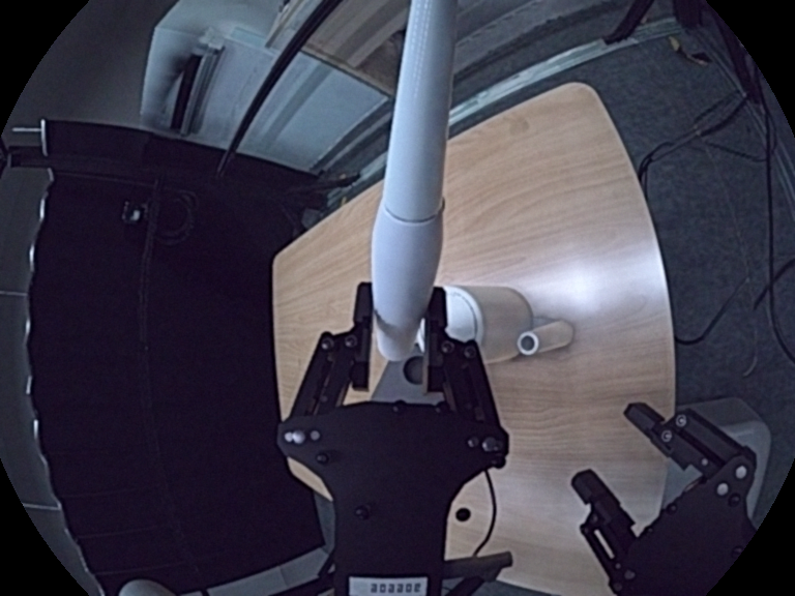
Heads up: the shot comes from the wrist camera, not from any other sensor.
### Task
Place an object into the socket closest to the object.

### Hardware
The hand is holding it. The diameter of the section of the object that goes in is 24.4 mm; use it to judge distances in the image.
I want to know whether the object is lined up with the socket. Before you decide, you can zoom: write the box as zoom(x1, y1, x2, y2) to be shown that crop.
zoom(350, 280, 490, 420)
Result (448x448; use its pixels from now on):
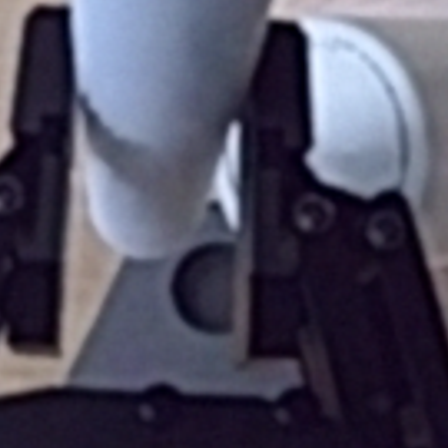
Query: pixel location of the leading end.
(147, 205)
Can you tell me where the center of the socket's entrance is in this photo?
(217, 287)
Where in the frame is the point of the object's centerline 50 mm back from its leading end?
(155, 131)
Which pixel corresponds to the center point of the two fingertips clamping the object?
(163, 32)
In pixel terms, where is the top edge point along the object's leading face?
(147, 153)
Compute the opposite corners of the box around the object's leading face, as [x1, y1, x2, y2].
[91, 153, 202, 260]
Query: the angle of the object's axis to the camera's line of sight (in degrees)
14°
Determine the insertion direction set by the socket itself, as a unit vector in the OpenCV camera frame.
[0.16, 0.41, 0.90]
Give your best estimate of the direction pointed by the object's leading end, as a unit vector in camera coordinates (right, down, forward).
[-0.03, 0.40, 0.92]
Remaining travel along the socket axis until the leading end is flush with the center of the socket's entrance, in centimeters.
Unclear when looking along the axis: roughly 7.80 to 10.80 cm. A look from the side would settle it.
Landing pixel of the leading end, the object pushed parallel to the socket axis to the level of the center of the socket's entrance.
(197, 286)
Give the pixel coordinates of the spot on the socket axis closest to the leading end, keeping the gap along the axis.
(175, 207)
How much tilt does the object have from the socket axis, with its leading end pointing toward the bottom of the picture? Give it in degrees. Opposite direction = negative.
-1
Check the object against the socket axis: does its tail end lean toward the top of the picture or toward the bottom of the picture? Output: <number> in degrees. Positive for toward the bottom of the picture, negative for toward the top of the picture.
1
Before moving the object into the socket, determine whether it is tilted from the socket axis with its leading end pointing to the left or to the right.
left
